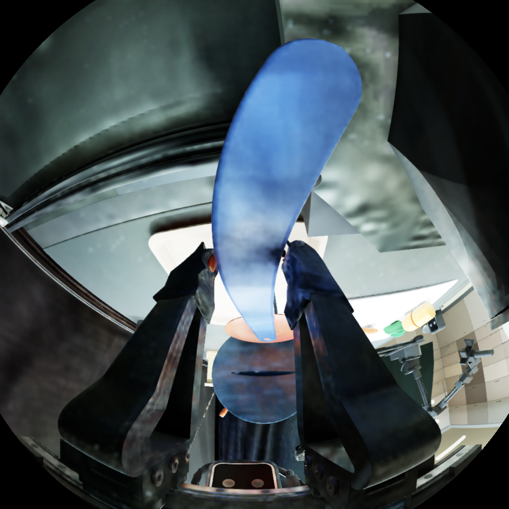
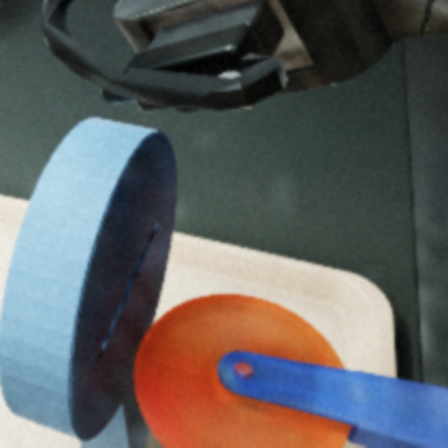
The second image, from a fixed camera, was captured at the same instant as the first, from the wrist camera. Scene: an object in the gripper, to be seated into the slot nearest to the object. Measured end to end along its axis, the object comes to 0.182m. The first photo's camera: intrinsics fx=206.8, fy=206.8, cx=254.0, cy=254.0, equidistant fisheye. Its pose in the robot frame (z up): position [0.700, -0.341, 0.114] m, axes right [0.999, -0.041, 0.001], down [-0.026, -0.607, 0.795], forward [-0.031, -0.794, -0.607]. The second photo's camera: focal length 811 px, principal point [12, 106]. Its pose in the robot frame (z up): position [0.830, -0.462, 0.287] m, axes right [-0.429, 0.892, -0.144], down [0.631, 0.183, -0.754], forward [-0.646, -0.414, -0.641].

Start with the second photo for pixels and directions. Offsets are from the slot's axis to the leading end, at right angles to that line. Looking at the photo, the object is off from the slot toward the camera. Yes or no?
No

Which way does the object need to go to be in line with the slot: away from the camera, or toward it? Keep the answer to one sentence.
It needs to go toward the camera.

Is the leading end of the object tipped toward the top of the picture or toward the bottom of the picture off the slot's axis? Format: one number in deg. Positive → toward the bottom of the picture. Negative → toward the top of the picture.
-3

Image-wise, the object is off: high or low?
Low

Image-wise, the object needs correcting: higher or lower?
Higher

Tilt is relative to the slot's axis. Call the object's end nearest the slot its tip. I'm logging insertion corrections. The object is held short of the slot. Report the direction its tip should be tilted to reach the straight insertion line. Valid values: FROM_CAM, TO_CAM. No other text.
FROM_CAM
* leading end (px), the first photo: [266, 342]
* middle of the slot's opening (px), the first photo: [264, 373]
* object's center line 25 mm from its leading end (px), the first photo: [266, 332]
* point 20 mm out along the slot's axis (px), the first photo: [264, 371]
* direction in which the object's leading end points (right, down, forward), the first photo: [0.03, 0.67, 0.75]
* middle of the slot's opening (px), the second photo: [131, 283]
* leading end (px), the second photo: [140, 345]
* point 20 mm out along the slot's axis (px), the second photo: [202, 303]
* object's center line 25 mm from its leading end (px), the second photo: [223, 376]
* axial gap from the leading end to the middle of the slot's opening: 2.1 mm
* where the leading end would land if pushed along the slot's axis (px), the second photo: [133, 343]
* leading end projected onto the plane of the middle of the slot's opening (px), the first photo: [265, 343]
